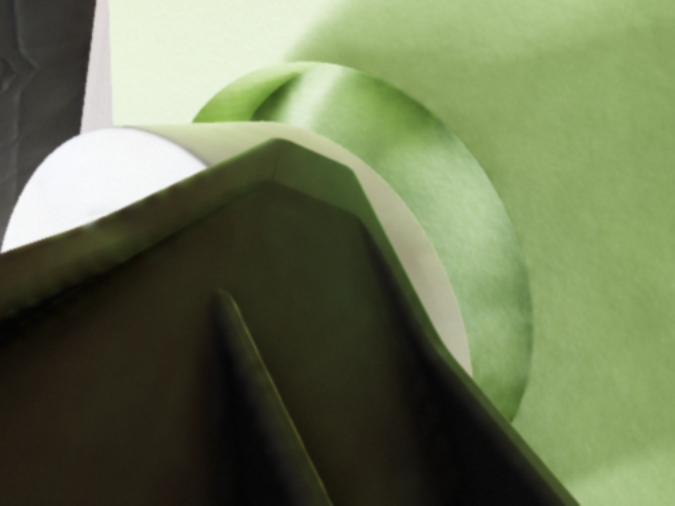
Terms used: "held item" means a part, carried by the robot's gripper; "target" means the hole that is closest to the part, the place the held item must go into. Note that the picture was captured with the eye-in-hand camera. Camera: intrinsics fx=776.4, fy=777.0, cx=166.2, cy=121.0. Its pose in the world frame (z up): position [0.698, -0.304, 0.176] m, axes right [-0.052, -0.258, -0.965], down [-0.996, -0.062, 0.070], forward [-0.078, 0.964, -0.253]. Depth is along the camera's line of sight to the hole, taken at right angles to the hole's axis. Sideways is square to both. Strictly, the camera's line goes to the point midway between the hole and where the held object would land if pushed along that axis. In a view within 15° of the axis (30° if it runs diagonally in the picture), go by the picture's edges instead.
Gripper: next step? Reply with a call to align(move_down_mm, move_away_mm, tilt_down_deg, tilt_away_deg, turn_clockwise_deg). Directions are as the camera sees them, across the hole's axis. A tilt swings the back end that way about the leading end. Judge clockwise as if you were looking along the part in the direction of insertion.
align(-5.7, -6.7, 4, 0, 0)

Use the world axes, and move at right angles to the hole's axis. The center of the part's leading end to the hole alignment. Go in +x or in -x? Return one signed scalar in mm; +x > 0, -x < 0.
8

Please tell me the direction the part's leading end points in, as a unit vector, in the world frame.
[-0.07, 0.45, -0.89]

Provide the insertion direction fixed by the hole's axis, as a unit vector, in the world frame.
[0.00, 0.48, -0.87]

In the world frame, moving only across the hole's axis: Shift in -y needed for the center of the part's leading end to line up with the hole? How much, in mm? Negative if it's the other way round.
3

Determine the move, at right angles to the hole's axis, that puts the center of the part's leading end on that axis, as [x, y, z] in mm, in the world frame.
[8.2, -2.8, -1.6]
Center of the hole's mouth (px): [308, 278]
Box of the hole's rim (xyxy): [159, 62, 532, 501]
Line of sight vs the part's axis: 44.0°
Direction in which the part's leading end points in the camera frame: [0.75, -0.02, 0.66]
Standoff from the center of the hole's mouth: 7 mm
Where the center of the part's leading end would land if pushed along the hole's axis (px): [293, 326]
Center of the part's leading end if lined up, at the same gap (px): [279, 290]
